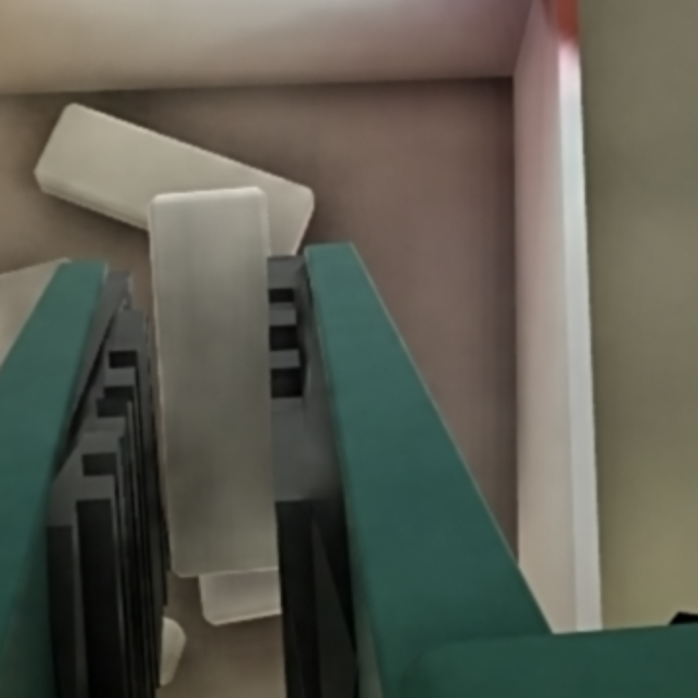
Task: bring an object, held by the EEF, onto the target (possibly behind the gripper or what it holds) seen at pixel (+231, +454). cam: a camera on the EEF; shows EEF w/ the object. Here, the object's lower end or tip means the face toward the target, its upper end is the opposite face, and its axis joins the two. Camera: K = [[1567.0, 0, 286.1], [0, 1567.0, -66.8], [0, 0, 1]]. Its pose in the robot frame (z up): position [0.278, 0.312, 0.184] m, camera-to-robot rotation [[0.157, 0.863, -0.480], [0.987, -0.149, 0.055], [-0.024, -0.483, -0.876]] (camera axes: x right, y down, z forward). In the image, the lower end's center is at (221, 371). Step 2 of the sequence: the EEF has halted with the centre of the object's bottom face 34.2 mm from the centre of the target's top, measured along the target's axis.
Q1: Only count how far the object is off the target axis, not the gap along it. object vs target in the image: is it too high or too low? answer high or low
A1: high
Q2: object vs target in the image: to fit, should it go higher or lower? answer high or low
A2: low
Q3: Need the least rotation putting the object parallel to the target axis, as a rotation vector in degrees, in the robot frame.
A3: [-2, -22, 0]
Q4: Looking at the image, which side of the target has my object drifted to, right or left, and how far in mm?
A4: Right, 0.9 mm
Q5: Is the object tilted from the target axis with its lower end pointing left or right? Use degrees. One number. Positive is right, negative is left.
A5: -2
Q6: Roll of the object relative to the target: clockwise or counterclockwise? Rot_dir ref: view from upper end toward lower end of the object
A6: clockwise
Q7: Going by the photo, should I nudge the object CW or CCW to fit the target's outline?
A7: Nudge it 5° CCW.
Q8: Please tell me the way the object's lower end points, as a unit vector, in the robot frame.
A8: [-0.37, 0.03, -0.93]
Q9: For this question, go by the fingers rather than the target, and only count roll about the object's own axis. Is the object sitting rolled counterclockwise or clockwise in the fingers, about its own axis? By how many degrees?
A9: counterclockwise, 1°
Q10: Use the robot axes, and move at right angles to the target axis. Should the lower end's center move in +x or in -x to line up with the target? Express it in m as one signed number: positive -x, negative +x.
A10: -0.0007
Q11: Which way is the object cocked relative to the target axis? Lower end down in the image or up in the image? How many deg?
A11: up, 22°
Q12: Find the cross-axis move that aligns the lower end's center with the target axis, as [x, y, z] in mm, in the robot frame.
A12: [0.7, -1.0, 0.0]
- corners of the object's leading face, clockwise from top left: (151, 195), (265, 186), (292, 552), (175, 562)
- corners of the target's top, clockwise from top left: (165, 316), (258, 301), (304, 605), (203, 623)
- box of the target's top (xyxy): [165, 301, 304, 623]
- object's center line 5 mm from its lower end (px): (219, 380)
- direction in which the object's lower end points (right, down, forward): [-0.01, 0.12, 0.99]
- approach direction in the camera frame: [0.02, 0.48, 0.88]
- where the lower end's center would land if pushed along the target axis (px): (240, 446)
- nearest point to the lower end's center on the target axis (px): (211, 381)
